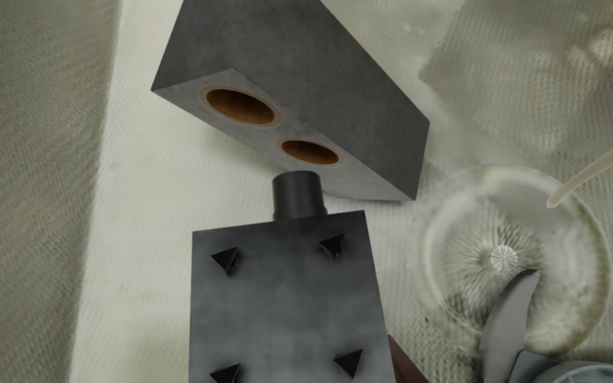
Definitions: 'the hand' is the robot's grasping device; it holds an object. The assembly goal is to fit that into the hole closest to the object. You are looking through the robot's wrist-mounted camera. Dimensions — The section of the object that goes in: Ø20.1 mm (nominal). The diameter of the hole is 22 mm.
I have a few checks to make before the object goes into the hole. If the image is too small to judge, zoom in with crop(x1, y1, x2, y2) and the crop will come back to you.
crop(220, 120, 360, 260)
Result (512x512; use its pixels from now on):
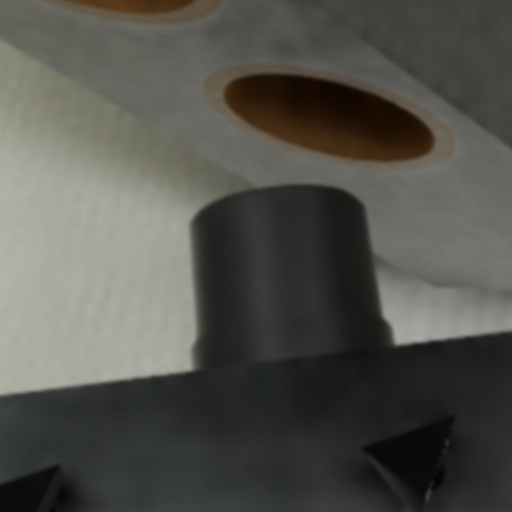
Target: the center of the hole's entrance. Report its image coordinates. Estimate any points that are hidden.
[328, 120]
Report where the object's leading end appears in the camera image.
[275, 210]
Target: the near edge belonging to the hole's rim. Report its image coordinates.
[339, 83]
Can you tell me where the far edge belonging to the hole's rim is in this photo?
[319, 152]
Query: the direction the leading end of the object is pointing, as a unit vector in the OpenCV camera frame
[-0.12, -0.96, 0.25]
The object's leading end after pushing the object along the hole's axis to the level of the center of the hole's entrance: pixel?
[304, 100]
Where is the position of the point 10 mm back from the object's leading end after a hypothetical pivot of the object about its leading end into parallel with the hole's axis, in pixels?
[250, 308]
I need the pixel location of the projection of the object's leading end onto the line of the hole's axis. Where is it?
[301, 228]
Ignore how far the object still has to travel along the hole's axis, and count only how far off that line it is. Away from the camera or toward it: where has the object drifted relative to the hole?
Toward it
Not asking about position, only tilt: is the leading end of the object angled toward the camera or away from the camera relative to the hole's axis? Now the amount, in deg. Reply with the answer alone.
Away, 2.1 degrees
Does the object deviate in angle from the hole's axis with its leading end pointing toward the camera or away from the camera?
Away
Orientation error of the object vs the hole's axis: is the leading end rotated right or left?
Left
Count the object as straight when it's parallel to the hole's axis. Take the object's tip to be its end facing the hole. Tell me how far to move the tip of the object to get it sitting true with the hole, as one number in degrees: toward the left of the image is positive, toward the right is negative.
-20.4°
